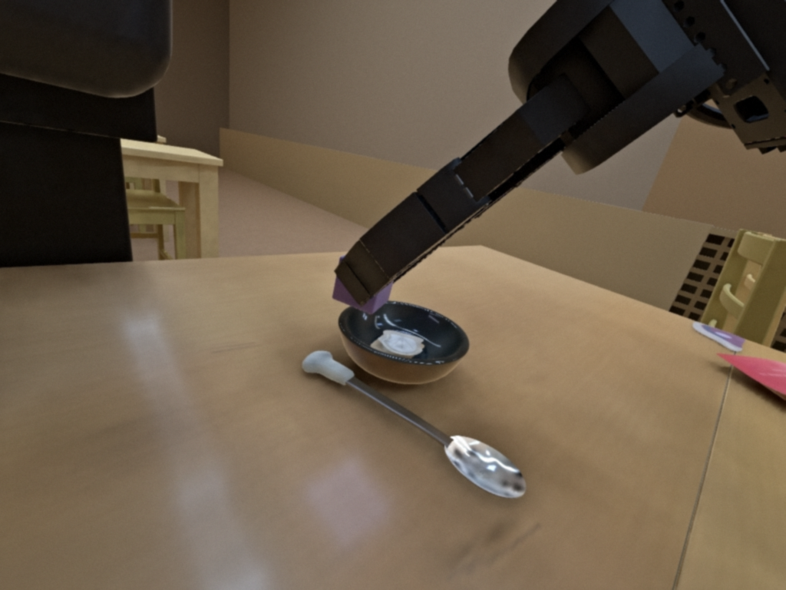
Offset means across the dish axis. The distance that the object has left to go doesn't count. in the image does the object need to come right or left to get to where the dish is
right

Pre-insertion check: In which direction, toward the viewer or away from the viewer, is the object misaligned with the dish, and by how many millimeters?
Toward the viewer, 13.9 mm

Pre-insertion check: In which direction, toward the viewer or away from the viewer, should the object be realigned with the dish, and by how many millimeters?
Away from the viewer, 13.9 mm

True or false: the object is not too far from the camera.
True

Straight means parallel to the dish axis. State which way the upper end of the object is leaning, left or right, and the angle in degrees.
Right, 4 degrees

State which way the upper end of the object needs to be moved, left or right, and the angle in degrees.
Left, 4 degrees

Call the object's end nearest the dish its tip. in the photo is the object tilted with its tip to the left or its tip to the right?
left
